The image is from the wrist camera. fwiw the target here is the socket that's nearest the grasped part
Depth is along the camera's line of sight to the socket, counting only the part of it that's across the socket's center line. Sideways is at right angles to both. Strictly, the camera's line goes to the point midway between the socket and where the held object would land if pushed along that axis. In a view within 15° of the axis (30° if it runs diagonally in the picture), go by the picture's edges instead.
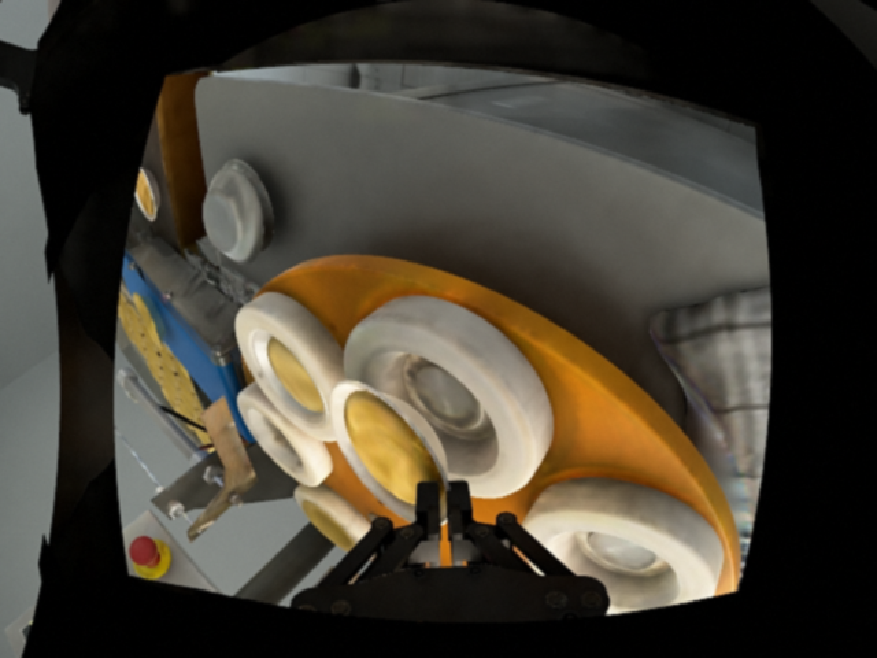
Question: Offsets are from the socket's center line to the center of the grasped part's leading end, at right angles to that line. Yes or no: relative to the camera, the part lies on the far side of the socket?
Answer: Yes
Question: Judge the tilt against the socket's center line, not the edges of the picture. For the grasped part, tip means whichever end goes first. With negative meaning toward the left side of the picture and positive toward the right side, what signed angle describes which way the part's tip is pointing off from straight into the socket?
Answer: +7.6°
